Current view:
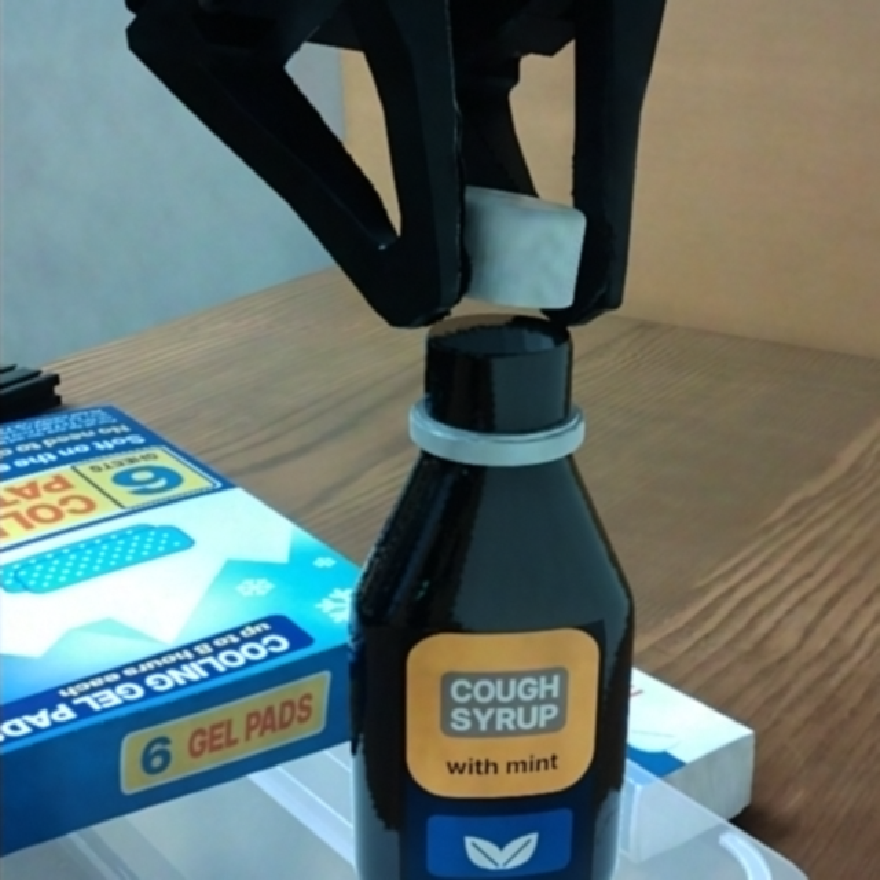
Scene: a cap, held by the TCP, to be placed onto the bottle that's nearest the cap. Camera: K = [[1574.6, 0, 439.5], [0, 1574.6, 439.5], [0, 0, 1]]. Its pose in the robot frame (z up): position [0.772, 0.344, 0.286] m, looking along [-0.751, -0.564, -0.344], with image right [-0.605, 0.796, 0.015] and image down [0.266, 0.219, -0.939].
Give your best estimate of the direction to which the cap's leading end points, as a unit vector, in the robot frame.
[0.18, -0.06, -0.98]
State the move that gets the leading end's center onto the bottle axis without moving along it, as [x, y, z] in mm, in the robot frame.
[1.8, 4.8, 0.0]
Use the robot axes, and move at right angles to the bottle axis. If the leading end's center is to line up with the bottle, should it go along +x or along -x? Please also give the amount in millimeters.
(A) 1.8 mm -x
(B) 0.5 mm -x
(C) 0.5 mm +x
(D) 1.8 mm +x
D
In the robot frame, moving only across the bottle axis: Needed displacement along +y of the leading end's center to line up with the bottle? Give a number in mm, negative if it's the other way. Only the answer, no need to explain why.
4.8
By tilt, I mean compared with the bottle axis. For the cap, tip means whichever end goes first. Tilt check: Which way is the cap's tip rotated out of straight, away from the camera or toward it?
The tip is rotated 7° toward the camera.
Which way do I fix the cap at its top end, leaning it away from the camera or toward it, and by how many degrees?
Toward the camera, 7°
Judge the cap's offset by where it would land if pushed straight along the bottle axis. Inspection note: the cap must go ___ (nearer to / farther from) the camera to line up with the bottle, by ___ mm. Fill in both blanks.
Nearer to, 4.2 mm
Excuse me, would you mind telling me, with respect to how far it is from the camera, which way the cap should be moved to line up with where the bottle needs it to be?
Nearer the camera
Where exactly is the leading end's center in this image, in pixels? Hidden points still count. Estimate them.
[483, 288]
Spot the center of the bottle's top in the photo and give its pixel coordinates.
[499, 332]
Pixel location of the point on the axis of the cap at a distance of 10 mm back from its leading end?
[493, 230]
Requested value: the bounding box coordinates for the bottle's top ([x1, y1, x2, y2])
[425, 312, 573, 354]
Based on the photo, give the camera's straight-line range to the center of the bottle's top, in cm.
26.6 cm
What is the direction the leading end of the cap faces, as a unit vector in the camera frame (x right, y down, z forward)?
[-0.17, 0.96, 0.24]
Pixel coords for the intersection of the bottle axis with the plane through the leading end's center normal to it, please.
[500, 295]
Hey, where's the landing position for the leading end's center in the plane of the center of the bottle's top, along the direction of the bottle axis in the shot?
[482, 324]
